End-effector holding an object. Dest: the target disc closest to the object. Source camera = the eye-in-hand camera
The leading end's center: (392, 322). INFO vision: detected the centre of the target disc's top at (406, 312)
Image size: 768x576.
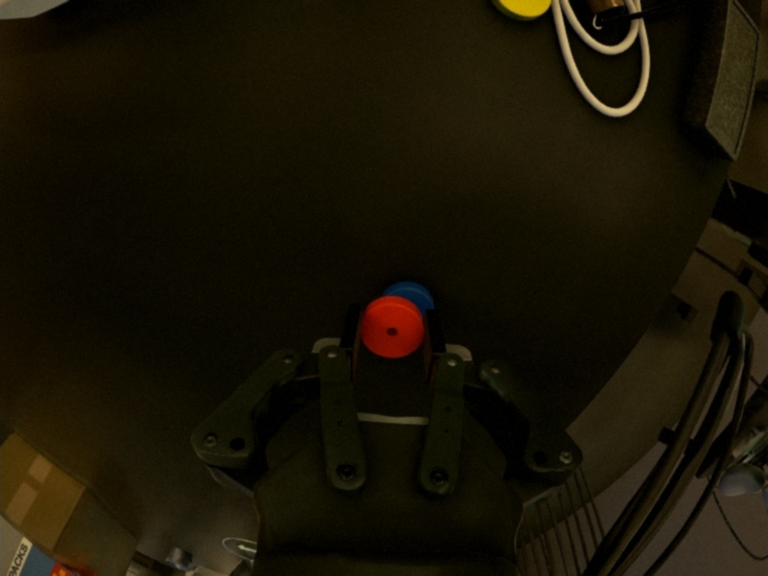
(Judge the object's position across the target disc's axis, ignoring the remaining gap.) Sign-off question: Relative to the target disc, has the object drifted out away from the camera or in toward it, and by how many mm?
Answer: In toward the camera, 8 mm
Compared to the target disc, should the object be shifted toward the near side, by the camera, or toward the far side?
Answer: Toward the far side, 8 mm.
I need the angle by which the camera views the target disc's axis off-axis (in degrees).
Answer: 32.0
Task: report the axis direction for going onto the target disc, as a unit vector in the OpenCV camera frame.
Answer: [0.03, -0.47, 0.88]
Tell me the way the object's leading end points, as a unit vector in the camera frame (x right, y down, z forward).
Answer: [0.03, -0.44, 0.90]
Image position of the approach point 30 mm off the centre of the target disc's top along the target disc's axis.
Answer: (407, 340)
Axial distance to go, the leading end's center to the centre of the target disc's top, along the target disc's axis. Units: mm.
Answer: 24 mm
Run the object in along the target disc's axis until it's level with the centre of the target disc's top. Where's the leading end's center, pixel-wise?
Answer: (392, 301)
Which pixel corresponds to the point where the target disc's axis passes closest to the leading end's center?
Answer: (407, 334)
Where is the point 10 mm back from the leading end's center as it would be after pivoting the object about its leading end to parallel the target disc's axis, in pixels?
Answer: (392, 333)
